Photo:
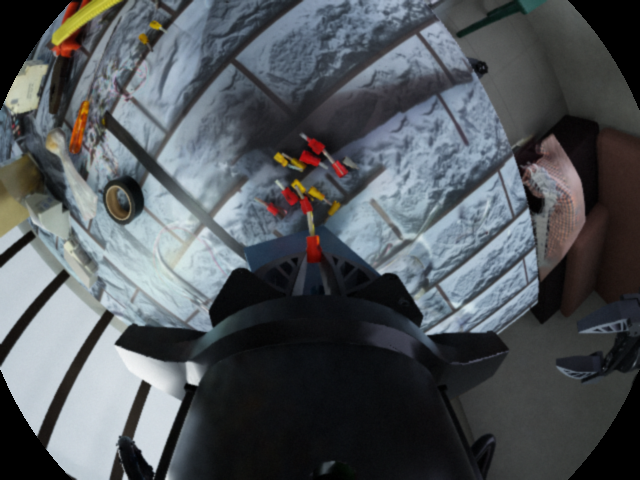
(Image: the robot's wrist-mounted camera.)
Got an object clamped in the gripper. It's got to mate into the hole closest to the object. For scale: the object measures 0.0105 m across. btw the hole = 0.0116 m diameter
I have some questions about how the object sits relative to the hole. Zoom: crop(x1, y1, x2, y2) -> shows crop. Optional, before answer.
crop(230, 190, 370, 330)
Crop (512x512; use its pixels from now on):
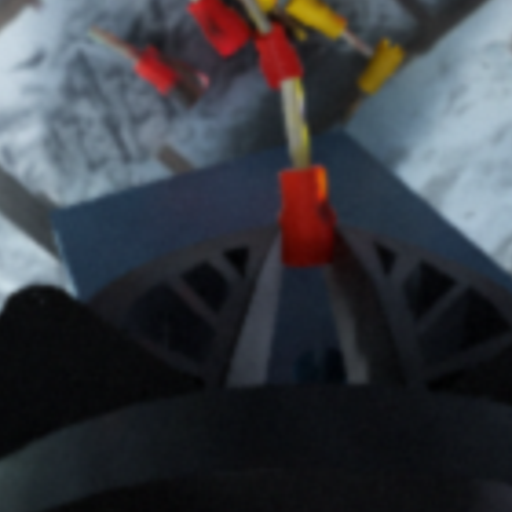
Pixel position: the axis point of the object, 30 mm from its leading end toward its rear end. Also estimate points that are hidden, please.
[295, 92]
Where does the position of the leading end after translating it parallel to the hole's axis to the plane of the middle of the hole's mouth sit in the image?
[321, 358]
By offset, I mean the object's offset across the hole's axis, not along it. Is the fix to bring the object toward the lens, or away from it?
Toward the lens, 2.8 mm.
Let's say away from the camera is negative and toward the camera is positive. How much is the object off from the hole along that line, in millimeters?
-2.8 mm
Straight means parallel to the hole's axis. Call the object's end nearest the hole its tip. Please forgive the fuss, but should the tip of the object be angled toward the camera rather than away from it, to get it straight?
No
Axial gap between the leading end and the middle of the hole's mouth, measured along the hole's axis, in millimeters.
23.2 mm
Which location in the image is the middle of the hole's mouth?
[322, 367]
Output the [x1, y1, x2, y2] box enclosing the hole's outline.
[291, 348, 352, 388]
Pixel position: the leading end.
[310, 260]
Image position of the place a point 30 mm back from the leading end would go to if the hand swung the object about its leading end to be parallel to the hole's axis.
[294, 108]
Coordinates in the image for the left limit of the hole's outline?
[291, 371]
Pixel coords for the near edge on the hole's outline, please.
[324, 388]
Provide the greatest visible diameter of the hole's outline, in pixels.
61 px
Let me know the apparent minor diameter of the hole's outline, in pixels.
40 px
